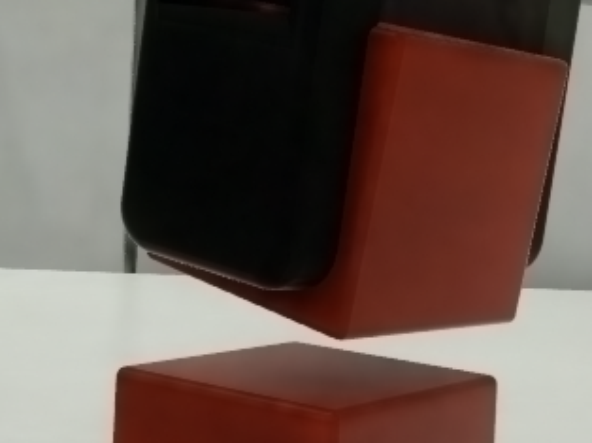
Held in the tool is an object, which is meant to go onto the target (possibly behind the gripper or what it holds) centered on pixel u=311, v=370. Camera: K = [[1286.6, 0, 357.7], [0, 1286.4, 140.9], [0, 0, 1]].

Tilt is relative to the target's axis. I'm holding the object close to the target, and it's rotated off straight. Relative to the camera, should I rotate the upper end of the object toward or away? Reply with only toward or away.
away

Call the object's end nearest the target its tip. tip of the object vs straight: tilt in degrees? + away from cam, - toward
+6.3°

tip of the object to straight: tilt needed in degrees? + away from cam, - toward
-6.3°

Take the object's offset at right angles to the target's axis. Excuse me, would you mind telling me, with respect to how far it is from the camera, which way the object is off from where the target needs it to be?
Too far from the camera

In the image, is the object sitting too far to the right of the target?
Yes

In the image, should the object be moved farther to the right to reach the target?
No

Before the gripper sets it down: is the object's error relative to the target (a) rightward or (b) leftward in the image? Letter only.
a

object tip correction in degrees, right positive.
8.1

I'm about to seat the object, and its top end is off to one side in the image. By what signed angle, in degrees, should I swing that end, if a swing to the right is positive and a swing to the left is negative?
-8.1°

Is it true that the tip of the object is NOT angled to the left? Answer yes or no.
no
